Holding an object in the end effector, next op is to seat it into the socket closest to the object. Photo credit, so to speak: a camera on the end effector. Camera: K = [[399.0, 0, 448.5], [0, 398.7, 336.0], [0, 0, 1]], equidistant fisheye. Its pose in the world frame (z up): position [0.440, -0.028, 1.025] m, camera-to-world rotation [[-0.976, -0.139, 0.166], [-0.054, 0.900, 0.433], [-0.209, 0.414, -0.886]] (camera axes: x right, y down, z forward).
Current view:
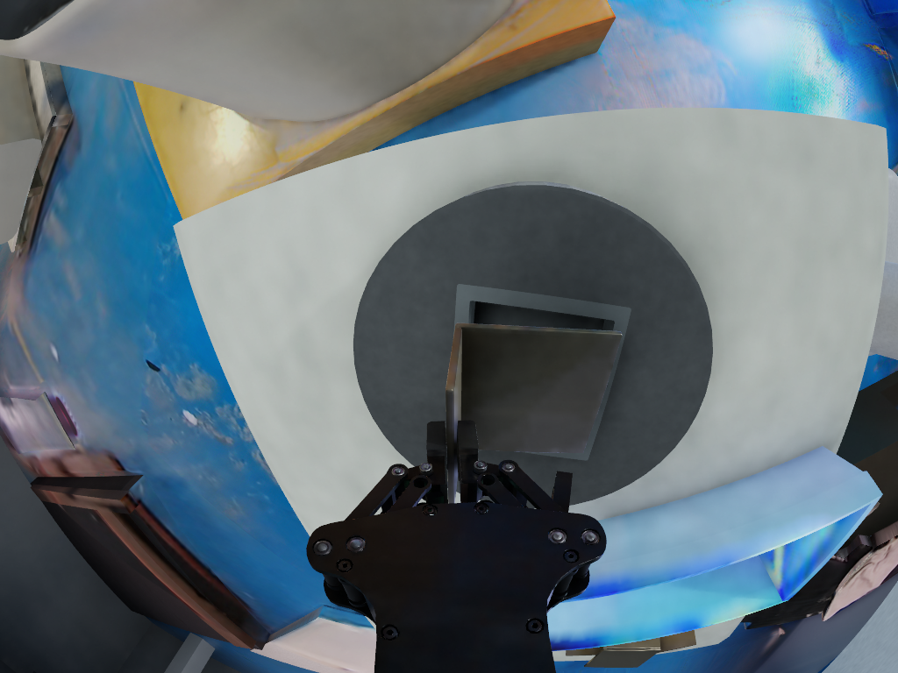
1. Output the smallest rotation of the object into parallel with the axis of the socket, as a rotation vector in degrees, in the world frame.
[11, 7, 0]
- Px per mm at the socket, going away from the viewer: 1.6
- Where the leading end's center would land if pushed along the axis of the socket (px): (531, 367)
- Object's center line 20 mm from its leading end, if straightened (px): (528, 421)
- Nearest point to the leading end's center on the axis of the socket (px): (529, 411)
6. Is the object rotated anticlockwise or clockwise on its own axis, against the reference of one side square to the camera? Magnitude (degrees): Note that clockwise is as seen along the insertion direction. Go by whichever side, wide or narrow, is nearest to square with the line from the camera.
Clockwise, 10°
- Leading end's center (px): (529, 396)
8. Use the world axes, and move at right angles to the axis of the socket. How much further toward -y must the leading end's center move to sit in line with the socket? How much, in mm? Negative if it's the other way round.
-9.1
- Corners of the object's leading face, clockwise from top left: (455, 321), (621, 330), (582, 449), (455, 444)
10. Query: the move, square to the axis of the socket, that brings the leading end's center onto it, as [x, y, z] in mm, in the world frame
[-1.2, 9.1, 0.0]
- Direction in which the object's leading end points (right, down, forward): [0.10, -0.59, 0.80]
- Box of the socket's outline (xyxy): [458, 300, 615, 449]
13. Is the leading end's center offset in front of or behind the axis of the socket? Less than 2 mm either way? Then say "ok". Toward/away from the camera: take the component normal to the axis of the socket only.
In front
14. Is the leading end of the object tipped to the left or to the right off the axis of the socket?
Left
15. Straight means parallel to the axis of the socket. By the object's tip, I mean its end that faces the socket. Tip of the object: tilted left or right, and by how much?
Left by 6°
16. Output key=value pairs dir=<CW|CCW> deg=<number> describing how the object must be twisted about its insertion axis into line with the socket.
dir=CW deg=2
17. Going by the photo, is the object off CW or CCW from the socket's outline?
It's off 2° CCW.
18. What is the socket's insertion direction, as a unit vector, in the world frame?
[0.00, 0.00, -1.00]
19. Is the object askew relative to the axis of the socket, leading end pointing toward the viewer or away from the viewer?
Toward
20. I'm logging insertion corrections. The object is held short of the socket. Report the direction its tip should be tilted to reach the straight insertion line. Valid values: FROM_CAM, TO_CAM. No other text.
FROM_CAM
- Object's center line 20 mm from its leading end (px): (532, 428)
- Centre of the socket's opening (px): (531, 382)
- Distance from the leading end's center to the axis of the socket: 9.2 mm
